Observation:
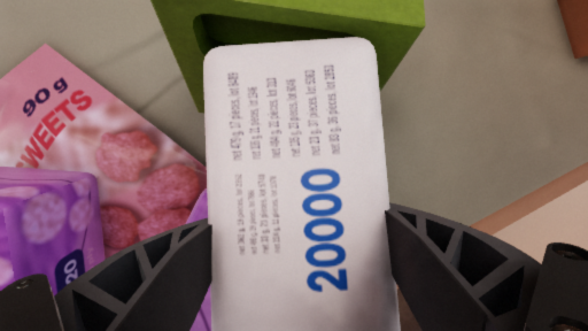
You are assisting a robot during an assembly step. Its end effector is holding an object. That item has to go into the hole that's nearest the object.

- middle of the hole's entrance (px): (277, 48)
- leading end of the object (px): (288, 50)
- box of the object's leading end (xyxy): [208, 32, 367, 65]
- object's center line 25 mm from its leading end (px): (292, 109)
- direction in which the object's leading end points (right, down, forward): [-0.06, -0.99, 0.09]
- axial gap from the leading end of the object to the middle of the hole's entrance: 5.4 mm
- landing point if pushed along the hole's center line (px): (290, 39)
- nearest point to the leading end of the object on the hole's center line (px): (276, 59)
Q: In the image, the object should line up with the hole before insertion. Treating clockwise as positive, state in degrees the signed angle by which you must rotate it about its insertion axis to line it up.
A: +7°
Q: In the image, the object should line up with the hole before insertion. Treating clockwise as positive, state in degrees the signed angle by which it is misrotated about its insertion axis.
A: -7°
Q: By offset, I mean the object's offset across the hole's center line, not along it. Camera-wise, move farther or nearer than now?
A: Farther
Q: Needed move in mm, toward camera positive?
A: -6.5 mm
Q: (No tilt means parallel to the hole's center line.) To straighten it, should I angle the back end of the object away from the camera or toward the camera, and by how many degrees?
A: Toward the camera, 12 degrees
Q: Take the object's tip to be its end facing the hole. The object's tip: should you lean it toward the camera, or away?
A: away
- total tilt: 15 degrees
